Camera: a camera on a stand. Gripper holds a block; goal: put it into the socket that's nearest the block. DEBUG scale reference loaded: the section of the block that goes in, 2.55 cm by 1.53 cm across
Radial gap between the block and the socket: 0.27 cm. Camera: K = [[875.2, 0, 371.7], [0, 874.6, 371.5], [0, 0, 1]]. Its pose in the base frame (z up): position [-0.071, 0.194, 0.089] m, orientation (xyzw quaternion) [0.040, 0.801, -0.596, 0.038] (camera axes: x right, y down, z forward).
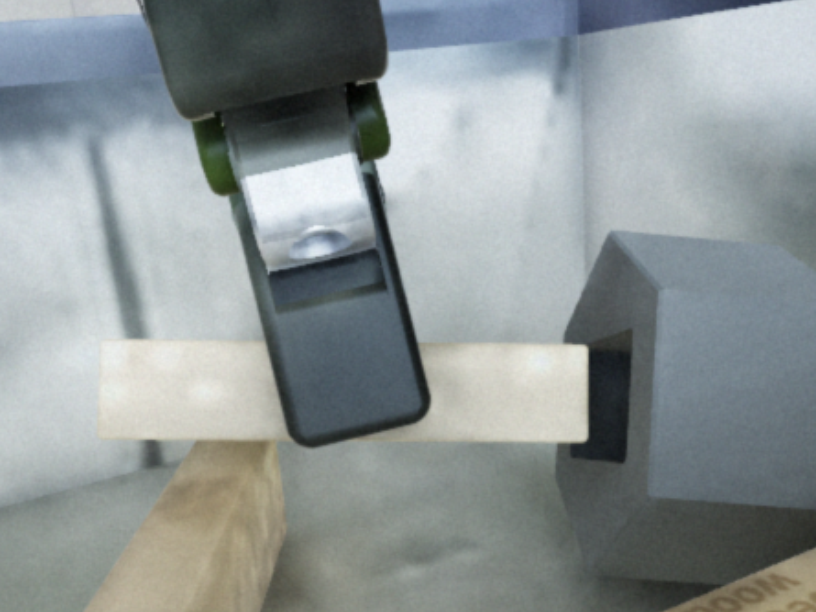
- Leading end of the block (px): (567, 394)
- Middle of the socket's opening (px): (598, 399)
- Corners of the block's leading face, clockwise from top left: (549, 354), (589, 343), (589, 442), (549, 437)
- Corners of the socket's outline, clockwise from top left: (576, 348), (633, 327), (625, 463), (569, 458)
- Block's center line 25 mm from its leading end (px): (418, 391)
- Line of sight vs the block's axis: 75 degrees
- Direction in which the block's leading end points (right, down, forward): [1.00, 0.02, 0.04]
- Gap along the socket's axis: 0.0053 m
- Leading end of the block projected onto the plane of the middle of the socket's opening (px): (598, 397)
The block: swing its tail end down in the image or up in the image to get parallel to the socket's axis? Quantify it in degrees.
4 degrees up
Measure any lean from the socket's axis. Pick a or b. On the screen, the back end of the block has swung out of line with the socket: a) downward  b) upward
a
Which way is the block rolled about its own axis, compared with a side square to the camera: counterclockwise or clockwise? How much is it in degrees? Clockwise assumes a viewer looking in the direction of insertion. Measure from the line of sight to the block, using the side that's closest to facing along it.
1 degree counterclockwise
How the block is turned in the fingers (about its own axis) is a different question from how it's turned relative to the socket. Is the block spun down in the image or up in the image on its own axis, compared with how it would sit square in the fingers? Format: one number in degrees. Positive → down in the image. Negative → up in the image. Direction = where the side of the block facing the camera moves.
-1
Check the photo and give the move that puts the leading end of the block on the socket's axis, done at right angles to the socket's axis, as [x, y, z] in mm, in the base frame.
[0.1, -0.1, -0.5]
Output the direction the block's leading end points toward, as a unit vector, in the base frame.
[-0.99, -0.02, -0.14]
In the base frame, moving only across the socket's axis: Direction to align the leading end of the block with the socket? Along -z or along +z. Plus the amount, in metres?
0.0005 m -z
